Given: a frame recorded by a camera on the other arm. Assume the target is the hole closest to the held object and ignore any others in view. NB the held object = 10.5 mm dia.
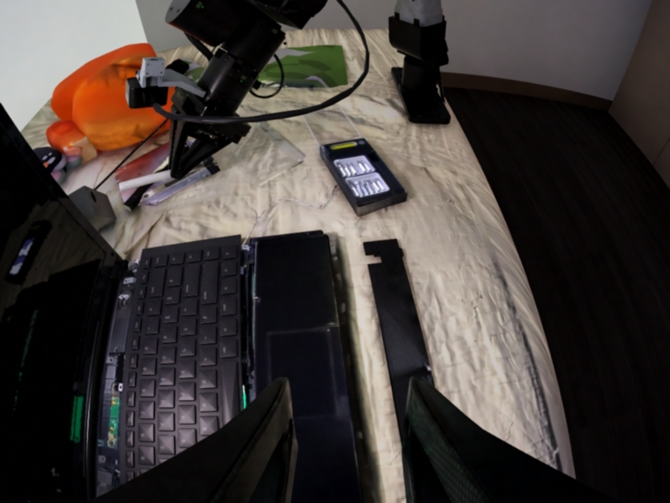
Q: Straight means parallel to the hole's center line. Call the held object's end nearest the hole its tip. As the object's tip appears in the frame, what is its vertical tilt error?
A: Tip tilted up

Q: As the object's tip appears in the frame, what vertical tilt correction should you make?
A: Tip tilted down

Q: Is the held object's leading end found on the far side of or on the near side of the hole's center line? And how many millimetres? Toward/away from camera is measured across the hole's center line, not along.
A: Unclear from this view: somewhere between 10 mm to the near side and 10 mm to the far side. A closer look or another angle would help.

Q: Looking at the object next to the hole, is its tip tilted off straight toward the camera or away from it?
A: Its tip is tilted off toward the camera.

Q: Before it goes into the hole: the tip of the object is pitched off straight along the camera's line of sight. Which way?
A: Toward the lens

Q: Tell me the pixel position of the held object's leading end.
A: (119, 187)

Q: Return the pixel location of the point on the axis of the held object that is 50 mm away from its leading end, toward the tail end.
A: (158, 176)

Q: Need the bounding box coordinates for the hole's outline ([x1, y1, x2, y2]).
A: [90, 191, 96, 202]

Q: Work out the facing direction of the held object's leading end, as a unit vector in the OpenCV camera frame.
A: [-0.79, 0.29, -0.54]

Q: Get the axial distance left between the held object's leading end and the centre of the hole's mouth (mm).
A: 36 mm

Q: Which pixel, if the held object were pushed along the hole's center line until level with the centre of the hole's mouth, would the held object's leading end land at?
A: (94, 201)
